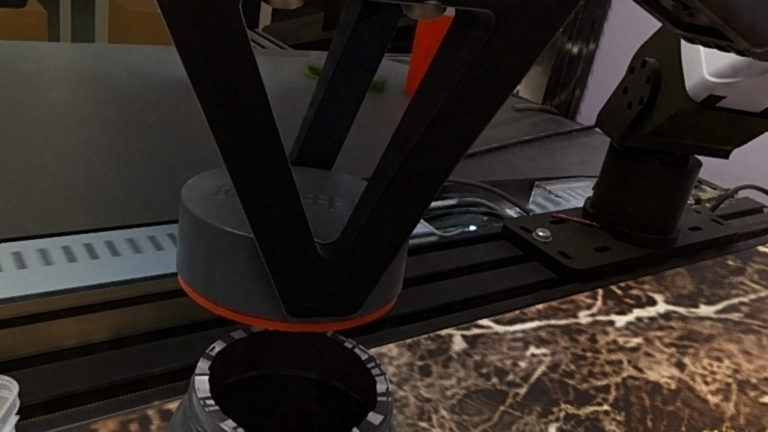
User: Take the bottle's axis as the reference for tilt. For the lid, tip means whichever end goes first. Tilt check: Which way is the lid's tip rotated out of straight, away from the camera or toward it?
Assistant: The tip is rotated 4.6° toward the camera.
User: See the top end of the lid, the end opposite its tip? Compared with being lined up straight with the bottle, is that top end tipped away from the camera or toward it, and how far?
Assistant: Away from the camera, 4.6 degrees.
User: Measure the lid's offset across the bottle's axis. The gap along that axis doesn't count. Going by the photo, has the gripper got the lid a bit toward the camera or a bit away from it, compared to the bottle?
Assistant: A bit away from the camera, 15 mm.
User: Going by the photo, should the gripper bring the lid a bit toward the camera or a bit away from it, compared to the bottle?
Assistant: A bit toward the camera, 15 mm.
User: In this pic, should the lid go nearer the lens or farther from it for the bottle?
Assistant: Nearer
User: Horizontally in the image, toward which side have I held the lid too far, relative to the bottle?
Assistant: The left.
